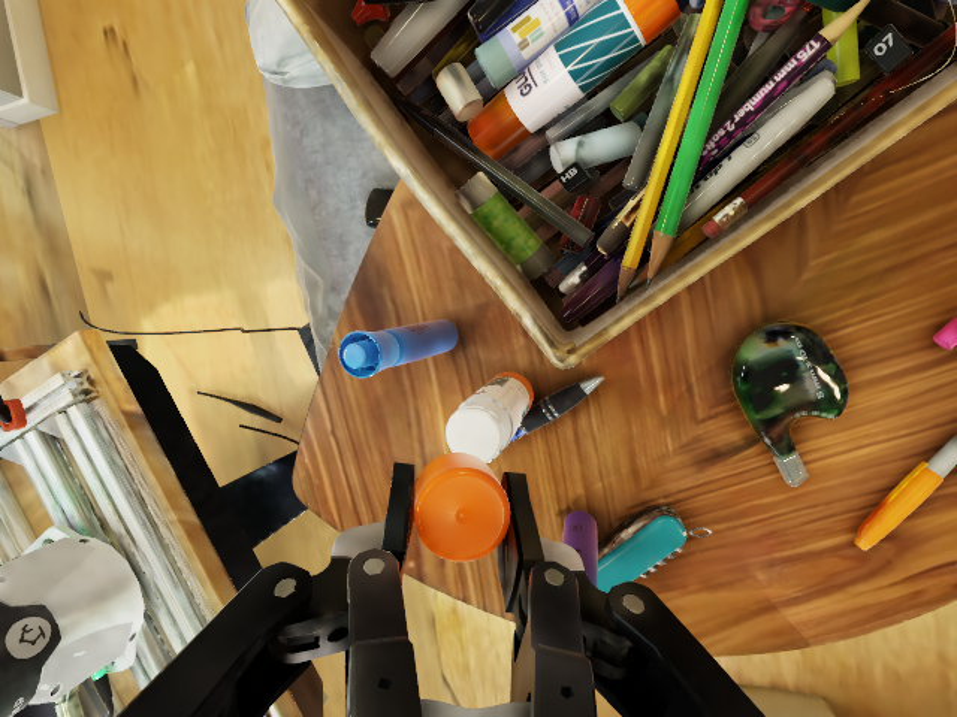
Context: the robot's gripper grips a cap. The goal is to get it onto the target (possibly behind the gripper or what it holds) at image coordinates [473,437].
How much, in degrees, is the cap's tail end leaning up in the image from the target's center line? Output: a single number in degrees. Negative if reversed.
7
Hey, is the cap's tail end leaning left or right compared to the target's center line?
Right
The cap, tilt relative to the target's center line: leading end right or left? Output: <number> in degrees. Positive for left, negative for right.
19
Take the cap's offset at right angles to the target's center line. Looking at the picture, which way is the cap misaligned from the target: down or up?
Down
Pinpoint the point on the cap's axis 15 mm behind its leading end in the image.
(461, 506)
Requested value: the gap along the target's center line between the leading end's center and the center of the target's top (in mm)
37
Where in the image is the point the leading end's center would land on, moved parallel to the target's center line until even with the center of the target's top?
(479, 459)
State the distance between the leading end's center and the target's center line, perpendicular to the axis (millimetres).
9
